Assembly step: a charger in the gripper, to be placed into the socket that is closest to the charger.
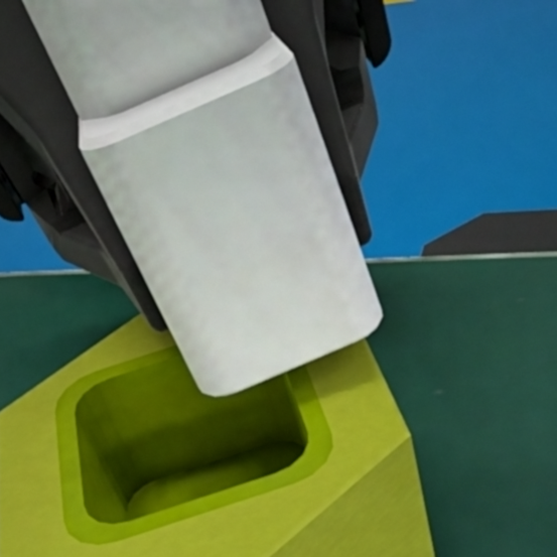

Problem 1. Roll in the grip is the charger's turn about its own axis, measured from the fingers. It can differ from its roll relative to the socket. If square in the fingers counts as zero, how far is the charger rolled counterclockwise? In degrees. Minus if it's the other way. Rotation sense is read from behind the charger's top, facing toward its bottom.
-1
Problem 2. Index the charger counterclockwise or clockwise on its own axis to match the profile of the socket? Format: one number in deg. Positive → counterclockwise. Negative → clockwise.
-1
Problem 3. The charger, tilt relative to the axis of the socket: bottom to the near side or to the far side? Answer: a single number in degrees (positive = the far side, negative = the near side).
-10
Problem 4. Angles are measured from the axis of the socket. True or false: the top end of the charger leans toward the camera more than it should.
False
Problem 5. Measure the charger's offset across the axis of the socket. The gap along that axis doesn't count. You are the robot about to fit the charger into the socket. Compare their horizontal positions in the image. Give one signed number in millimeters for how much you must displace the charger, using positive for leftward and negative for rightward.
+21 mm
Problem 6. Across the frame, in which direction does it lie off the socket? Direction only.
right
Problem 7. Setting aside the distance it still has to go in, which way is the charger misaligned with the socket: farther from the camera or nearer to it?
Farther
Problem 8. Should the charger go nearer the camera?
Yes
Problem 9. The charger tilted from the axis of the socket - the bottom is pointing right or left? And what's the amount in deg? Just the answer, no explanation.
5 degrees right
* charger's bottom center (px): [281, 327]
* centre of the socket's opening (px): [185, 422]
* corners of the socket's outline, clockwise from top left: [72, 390], [269, 326], [317, 459], [86, 534]
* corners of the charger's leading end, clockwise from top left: [186, 326], [347, 258], [392, 328], [204, 408]
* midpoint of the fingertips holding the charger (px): [253, 258]
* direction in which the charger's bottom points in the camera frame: [0.33, 0.74, 0.59]
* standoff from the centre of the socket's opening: 4 mm
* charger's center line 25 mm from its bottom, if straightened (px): [243, 201]
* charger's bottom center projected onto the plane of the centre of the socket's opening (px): [286, 346]
